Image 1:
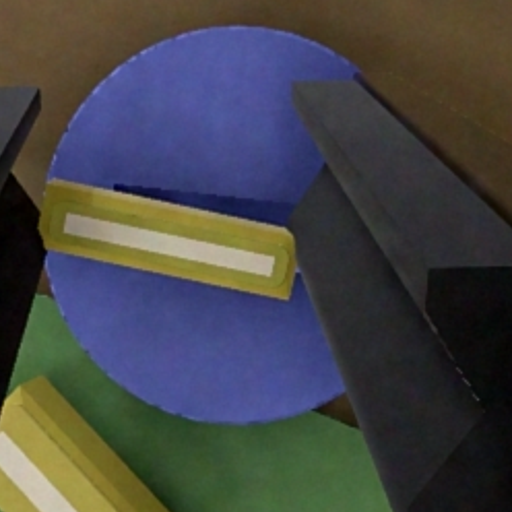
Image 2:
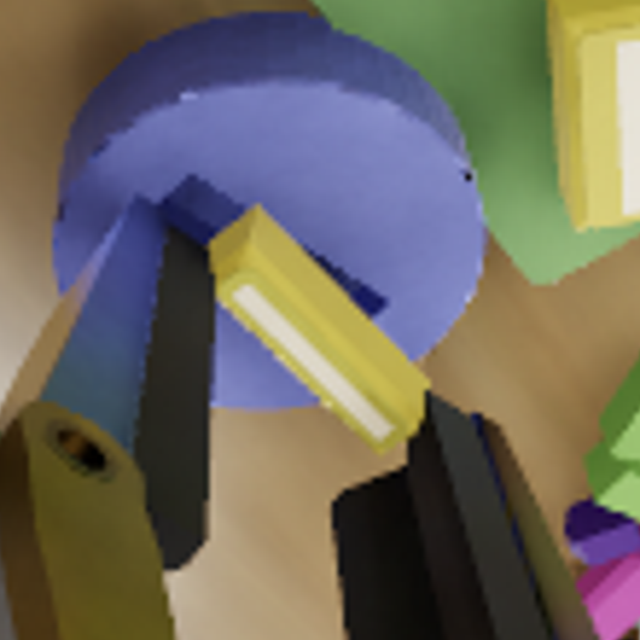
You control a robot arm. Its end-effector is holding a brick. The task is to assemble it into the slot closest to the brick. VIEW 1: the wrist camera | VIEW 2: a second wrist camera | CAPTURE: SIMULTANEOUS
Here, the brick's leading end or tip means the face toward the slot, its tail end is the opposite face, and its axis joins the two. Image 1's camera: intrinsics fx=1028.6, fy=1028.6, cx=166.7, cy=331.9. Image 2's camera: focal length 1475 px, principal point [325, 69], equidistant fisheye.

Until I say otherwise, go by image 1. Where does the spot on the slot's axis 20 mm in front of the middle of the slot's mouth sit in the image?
[198, 234]
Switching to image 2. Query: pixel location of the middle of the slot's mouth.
[270, 262]
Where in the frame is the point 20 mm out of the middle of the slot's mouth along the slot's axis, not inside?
[280, 376]
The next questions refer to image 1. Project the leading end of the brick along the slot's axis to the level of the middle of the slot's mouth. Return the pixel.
[177, 232]
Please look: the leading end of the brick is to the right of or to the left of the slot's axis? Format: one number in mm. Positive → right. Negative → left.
-7
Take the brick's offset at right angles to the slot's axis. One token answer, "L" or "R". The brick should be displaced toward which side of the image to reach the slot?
R
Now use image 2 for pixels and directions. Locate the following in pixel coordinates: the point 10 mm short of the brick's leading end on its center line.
[316, 356]
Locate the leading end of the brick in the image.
[322, 313]
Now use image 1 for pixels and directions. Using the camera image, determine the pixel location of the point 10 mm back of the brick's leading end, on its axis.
[169, 243]
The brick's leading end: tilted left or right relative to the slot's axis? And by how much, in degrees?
14° left
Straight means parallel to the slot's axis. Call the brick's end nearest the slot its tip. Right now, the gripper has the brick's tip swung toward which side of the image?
Left
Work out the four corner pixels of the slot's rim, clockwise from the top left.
[113, 183], [356, 210], [347, 278], [107, 248]
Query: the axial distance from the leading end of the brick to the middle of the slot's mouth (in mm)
6
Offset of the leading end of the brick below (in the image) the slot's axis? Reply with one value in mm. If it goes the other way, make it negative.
0
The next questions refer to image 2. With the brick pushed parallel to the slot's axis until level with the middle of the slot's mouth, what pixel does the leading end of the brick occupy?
[318, 283]
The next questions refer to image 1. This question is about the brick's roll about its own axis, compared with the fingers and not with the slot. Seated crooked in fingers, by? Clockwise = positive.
+13°
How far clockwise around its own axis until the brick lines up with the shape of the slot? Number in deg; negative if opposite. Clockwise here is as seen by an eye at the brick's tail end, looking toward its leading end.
-6
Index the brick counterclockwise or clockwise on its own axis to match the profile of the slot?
Counterclockwise
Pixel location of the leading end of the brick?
[168, 233]
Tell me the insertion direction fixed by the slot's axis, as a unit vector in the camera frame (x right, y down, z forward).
[0.23, -0.12, 0.97]
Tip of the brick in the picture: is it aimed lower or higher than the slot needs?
higher
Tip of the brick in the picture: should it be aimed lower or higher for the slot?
lower
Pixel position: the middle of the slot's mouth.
[228, 230]
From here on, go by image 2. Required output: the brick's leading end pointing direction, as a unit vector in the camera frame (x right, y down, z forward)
[0.06, -0.35, 0.93]
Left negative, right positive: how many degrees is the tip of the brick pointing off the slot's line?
8°
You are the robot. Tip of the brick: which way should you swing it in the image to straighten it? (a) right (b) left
b
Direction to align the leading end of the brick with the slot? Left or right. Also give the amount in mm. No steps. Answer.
6 mm left
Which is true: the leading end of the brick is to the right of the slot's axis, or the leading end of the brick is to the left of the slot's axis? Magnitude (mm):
6 mm right
